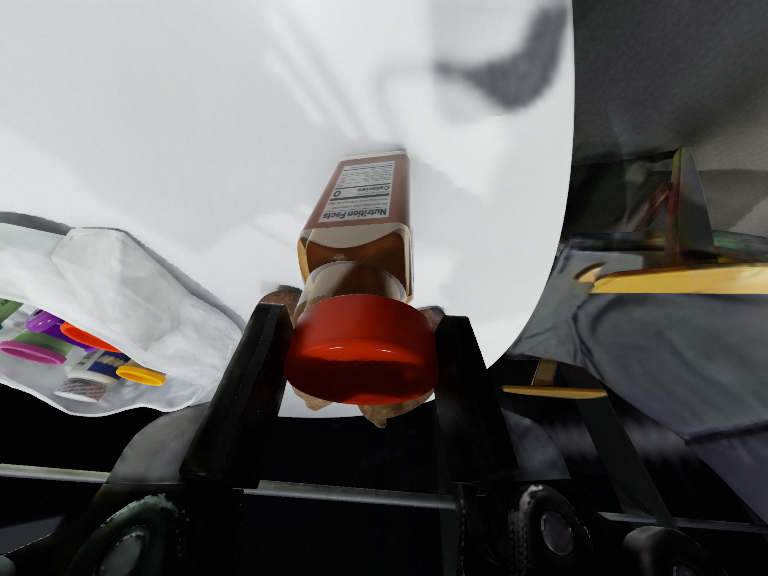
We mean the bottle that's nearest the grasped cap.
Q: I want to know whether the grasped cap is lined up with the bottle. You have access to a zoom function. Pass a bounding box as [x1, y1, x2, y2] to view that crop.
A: [240, 250, 490, 500]
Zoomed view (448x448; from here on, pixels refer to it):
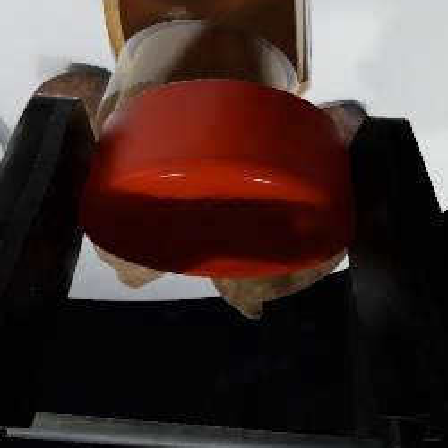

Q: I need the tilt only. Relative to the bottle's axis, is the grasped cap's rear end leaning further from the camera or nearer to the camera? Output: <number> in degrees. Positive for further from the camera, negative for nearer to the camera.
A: -1.4

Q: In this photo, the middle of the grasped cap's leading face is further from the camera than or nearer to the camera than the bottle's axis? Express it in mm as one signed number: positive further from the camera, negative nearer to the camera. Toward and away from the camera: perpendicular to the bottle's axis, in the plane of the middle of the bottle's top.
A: -2.1

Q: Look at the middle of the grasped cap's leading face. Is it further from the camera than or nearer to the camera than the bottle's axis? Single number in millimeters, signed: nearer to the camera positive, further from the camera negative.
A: 2.1

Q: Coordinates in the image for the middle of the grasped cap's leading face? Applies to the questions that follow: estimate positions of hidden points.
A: x=226, y=156

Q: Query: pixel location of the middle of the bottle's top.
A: x=197, y=144

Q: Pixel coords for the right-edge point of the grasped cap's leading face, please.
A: x=342, y=167

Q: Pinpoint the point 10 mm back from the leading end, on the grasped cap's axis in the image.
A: x=222, y=209

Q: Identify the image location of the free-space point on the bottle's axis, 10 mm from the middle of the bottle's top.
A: x=188, y=194

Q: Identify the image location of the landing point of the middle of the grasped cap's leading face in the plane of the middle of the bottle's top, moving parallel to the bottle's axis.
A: x=227, y=143
